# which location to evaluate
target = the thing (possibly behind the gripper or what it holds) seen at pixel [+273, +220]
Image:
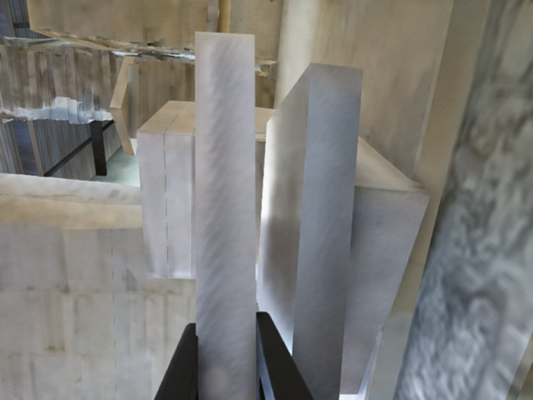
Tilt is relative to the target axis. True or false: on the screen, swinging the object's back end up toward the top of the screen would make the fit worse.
False
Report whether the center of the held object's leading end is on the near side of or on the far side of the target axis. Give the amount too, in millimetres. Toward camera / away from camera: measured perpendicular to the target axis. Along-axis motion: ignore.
Hard to tell from this view: somewhere between 12 mm to the near side and 0 mm. A closer look or another angle would help.
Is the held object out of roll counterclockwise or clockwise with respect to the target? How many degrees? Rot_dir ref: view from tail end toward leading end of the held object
2° counterclockwise
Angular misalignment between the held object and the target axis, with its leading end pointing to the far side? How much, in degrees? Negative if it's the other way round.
0
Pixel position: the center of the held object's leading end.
[243, 217]
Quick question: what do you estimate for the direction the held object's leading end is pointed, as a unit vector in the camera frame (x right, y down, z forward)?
[0.99, 0.00, 0.13]
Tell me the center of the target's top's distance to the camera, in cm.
14.5 cm
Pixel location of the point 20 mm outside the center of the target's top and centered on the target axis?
[226, 217]
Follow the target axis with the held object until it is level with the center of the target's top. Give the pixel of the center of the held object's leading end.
[276, 219]
